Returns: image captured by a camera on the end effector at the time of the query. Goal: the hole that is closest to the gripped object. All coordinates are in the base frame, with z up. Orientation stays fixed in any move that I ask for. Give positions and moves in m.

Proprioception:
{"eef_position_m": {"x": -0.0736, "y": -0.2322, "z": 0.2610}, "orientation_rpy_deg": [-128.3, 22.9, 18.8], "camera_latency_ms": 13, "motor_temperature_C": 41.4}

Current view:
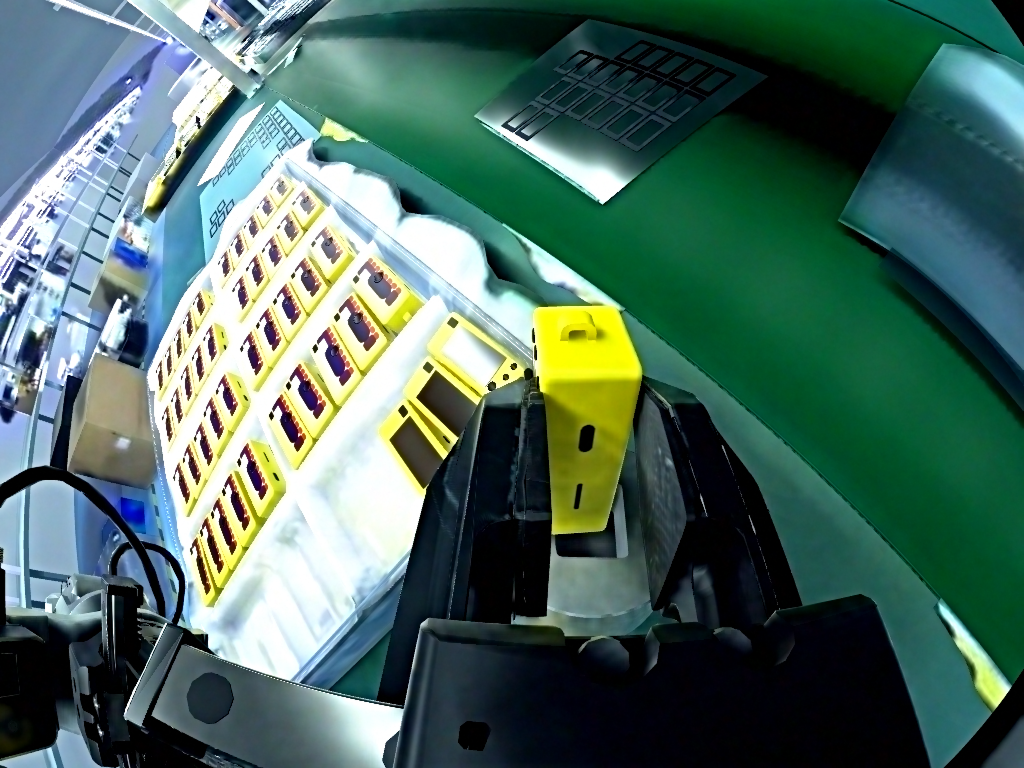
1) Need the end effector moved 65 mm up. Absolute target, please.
{"x": -0.0736, "y": -0.2322, "z": 0.3260}
